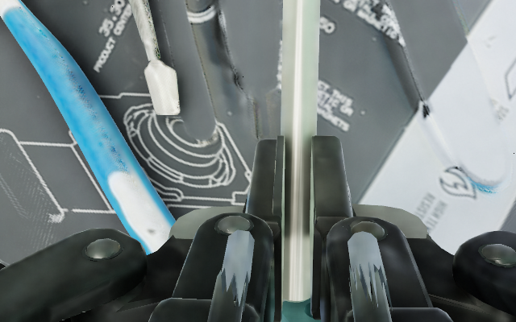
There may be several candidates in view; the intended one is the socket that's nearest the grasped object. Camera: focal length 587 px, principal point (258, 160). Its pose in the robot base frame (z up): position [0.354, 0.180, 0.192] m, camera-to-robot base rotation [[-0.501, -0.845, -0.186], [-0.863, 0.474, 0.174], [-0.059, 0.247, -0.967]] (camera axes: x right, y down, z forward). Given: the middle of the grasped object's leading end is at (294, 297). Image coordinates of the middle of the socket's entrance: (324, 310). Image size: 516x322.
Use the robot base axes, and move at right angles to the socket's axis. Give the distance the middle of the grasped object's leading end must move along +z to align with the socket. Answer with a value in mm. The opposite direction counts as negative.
-2
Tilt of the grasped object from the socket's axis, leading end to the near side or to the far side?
Near side
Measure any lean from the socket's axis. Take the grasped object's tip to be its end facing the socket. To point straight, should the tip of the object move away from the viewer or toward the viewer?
away
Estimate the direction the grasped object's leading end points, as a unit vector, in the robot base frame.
[-0.86, 0.51, 0.10]
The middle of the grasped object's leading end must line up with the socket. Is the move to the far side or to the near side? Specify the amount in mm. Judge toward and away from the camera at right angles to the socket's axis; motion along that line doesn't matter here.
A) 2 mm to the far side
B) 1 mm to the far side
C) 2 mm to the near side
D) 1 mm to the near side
A
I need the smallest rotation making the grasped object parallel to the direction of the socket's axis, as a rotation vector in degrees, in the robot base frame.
[-3, -5, 0]
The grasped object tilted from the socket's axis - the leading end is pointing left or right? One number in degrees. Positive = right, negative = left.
0
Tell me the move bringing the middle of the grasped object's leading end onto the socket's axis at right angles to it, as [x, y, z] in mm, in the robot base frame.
[-3.5, -6.0, -1.6]
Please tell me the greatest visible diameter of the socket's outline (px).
41 px
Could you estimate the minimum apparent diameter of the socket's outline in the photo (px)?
20 px
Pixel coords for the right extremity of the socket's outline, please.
(344, 311)
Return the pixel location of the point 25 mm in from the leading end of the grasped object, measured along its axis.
(297, 190)
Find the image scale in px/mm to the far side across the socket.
2.1
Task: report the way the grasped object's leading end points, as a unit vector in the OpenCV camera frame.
[-0.01, 0.99, 0.15]
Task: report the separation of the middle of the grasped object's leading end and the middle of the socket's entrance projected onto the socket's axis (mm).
4 mm
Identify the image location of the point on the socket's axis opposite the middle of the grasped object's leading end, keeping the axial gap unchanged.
(324, 294)
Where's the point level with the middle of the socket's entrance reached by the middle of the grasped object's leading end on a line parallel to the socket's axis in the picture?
(294, 312)
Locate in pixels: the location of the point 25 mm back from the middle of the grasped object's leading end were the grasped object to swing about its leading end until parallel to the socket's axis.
(296, 193)
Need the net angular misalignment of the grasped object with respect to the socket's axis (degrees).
6°
